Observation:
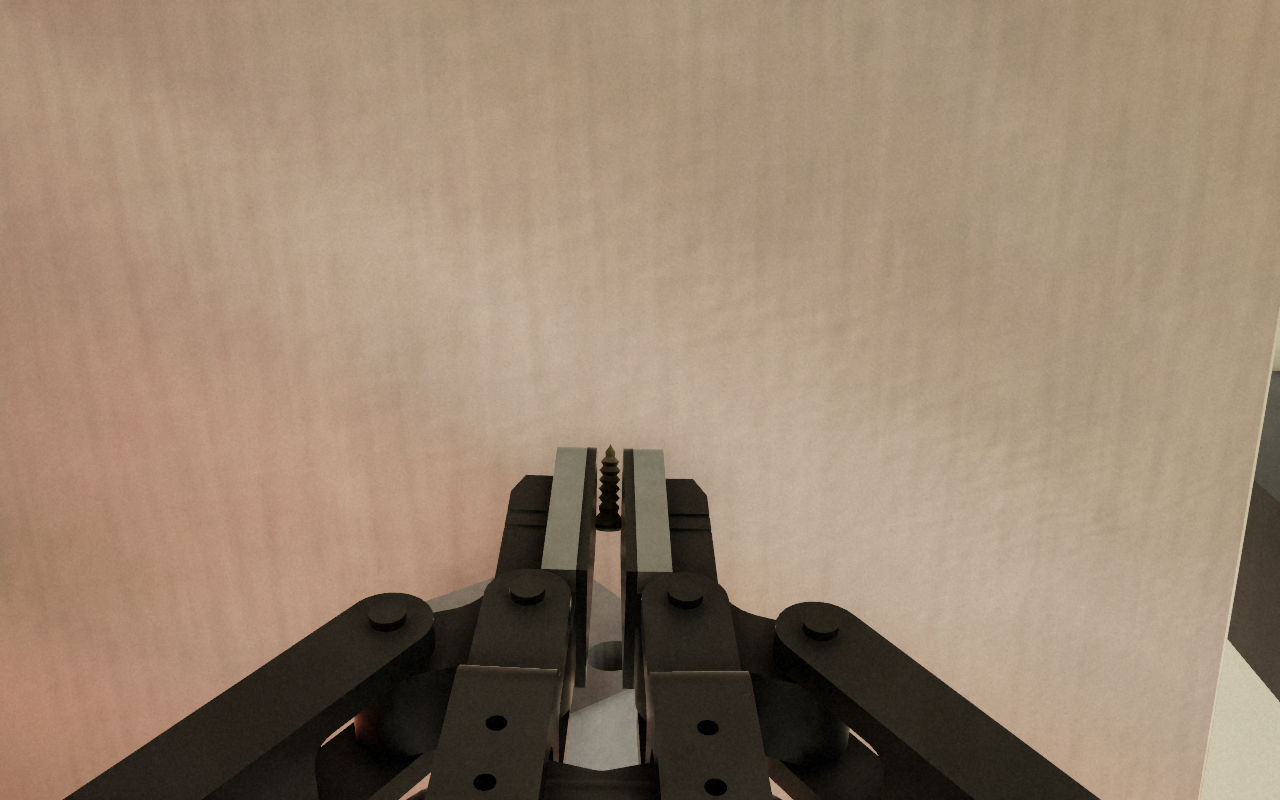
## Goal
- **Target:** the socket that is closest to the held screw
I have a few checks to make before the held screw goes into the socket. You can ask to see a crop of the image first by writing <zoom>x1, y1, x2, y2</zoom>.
<zoom>380, 330, 740, 690</zoom>
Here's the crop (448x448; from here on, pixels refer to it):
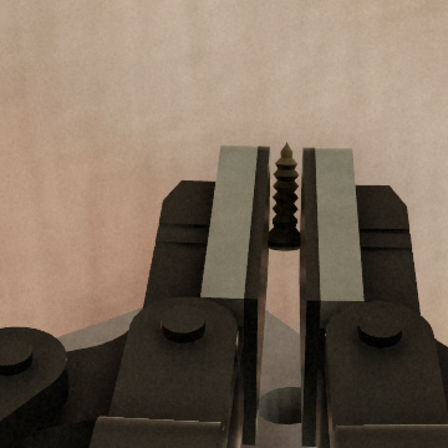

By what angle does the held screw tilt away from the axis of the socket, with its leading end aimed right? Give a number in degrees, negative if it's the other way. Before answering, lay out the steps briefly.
Leading end at (284,248)
10 mm back along its center line: (286,177)
If it were straight, that would be at (280,183)
The difference has a component of 5.6 px right
At about 7.26 px/mm, that's 5.6 / 7.26 = 0.8 mm
Its back end leans asin(0.8 / 10) = 5° that way, so its leading end points left
=> -5

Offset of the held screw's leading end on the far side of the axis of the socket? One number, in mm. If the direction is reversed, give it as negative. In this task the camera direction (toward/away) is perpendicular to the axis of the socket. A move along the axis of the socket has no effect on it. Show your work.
Leading end at (284,248), socket at (289,405)
Gap along the axis ≈ 24.1 mm
Pushed straight in, it lands at (291,397)
Its miss has a component of 7.7 px farther from the camera
Scale that way ≈ 3.8 px/mm
Offset = 7.7 / 3.8 = 2.0 mm
=> +2.0

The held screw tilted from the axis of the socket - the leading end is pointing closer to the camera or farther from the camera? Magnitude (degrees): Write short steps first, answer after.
If it were straight, the held screw would be seen about 63° from end-on
It's seen about 78° from end-on
Its back end leans 78 - 63 = 15° farther from the camera, so its leading end points closer to the camera
=> Closer, 15°
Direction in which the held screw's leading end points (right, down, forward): [-0.03, 0.99, 0.10]
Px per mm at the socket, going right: 7.0
